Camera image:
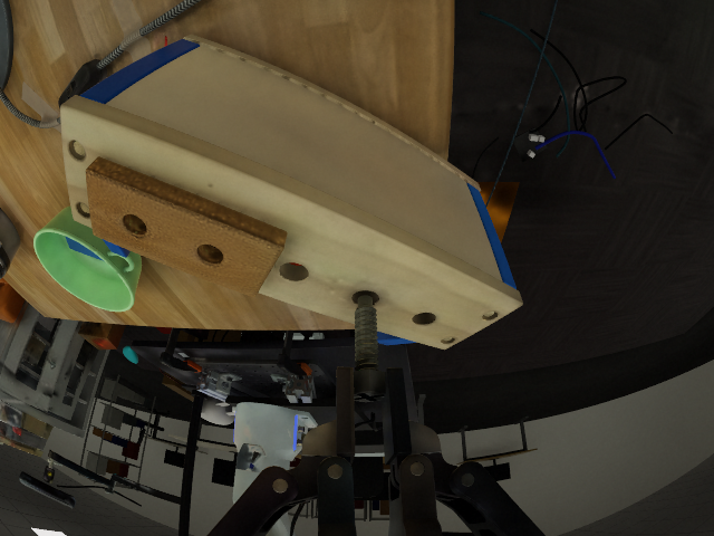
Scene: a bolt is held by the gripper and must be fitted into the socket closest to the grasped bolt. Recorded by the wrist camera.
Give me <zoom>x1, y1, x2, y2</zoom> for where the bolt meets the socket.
<zoom>310, 270, 430, 390</zoom>
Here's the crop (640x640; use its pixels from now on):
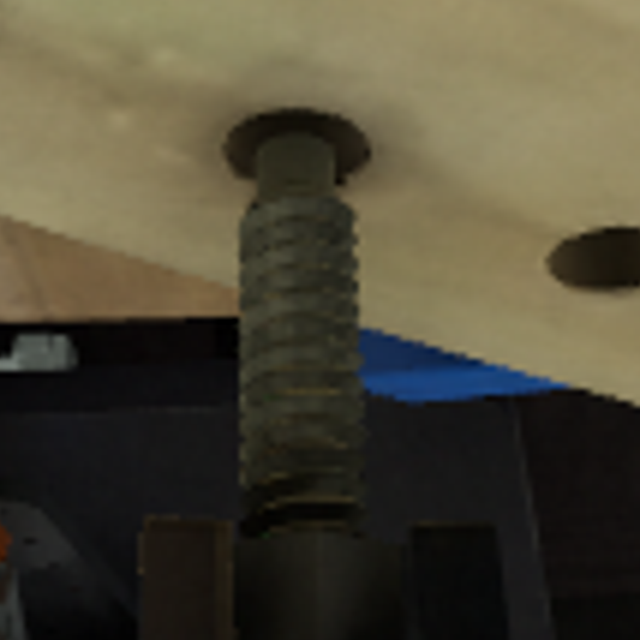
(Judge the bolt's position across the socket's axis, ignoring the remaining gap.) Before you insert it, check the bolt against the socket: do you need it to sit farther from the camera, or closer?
Farther
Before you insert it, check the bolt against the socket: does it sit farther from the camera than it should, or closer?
Closer
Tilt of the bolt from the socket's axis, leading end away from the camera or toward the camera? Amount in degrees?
toward, 2°
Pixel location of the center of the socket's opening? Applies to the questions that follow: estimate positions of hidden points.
(295, 152)
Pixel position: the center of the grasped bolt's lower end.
(294, 151)
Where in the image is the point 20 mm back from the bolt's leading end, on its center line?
(300, 340)
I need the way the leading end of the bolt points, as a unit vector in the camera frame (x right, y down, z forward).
[-0.01, -0.79, 0.61]
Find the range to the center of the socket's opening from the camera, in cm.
16.1 cm
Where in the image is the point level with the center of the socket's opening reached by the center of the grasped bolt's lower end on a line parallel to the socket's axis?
(294, 141)
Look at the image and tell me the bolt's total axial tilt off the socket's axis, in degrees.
2°
